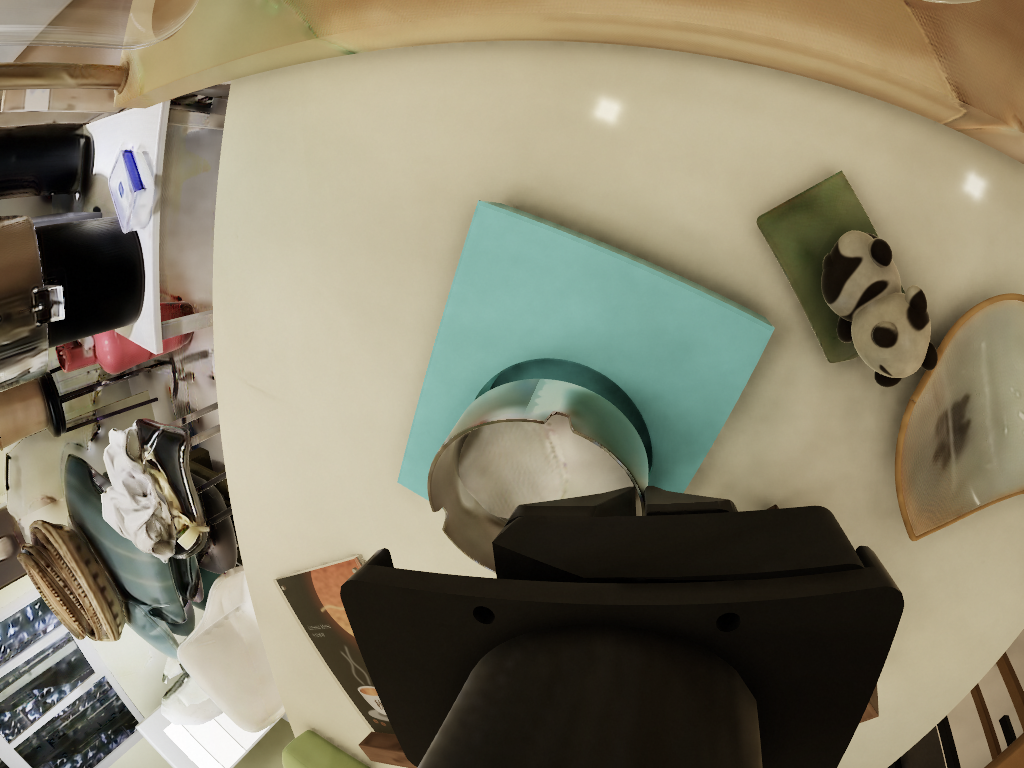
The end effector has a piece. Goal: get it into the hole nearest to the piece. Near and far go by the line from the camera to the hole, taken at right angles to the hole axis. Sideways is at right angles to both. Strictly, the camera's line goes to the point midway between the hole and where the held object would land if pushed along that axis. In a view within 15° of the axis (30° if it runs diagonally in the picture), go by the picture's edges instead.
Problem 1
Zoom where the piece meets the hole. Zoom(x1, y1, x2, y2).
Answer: zoom(430, 290, 750, 610)
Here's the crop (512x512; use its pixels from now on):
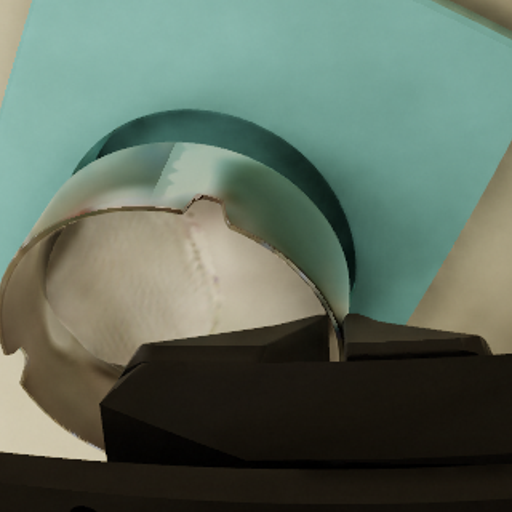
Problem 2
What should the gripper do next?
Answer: Tilt the piece's rear end 10° left and 5° closer to the camera, pivoting on its leading end. Then slide it straight in.
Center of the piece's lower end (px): (189, 281)
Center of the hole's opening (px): (198, 262)
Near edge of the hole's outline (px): (280, 137)
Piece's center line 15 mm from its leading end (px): (177, 317)
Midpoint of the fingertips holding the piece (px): (338, 340)
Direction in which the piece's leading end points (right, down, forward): [0.25, -0.45, 0.86]
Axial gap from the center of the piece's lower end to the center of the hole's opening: 10.2 mm
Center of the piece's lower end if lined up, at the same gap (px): (187, 278)
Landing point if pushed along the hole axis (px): (200, 264)
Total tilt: 11°
